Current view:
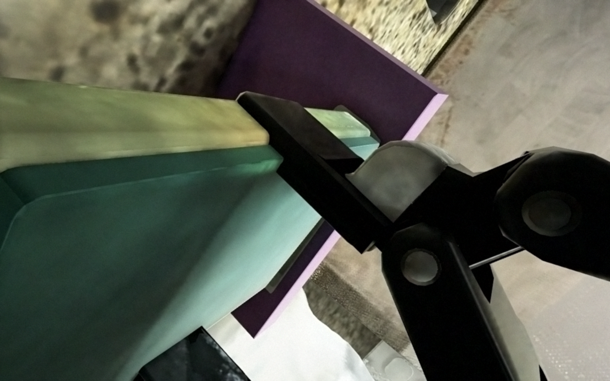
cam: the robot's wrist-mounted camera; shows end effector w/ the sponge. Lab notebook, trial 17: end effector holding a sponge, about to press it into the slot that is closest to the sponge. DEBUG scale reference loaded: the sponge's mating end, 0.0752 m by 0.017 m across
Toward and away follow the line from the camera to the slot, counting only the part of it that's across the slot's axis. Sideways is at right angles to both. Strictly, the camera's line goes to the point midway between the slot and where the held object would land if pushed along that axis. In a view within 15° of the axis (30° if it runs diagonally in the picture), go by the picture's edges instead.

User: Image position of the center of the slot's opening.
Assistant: (301, 207)
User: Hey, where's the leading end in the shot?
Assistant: (302, 206)
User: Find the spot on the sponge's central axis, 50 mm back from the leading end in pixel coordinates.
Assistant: (223, 240)
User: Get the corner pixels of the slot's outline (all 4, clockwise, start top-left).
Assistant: (335, 110), (377, 143), (273, 288), (243, 257)
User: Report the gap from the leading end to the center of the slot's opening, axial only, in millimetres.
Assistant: 7.0 mm
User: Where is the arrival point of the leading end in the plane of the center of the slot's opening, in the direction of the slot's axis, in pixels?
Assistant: (312, 202)
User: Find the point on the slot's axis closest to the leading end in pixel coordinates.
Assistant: (292, 211)
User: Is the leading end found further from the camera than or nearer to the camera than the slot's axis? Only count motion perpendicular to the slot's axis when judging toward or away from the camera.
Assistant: Nearer
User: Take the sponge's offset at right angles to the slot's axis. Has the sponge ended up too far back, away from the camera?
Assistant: No
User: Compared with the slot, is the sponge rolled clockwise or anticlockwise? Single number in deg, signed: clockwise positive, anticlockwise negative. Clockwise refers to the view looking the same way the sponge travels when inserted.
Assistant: 2
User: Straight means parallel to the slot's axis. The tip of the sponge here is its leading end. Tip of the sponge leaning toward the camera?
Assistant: No
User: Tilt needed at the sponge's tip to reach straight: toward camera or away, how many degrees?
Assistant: Toward, 7°
